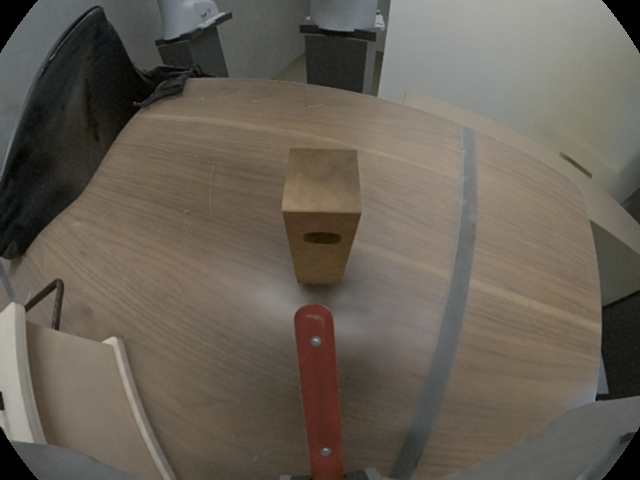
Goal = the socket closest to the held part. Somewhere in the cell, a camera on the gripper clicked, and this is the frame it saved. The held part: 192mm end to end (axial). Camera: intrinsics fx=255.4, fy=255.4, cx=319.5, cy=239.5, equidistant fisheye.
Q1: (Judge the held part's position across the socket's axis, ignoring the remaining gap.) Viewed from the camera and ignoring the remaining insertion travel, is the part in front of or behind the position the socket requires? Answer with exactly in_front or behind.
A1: behind

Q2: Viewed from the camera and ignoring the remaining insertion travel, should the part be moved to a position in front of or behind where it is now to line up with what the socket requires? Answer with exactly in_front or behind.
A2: in_front

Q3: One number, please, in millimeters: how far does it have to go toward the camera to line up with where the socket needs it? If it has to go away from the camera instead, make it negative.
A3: +5.8 mm

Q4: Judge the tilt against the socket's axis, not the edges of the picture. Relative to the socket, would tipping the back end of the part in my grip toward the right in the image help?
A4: No

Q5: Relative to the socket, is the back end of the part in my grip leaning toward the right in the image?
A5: Yes

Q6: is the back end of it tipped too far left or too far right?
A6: right

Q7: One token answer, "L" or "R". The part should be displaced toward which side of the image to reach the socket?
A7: R

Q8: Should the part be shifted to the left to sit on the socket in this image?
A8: No
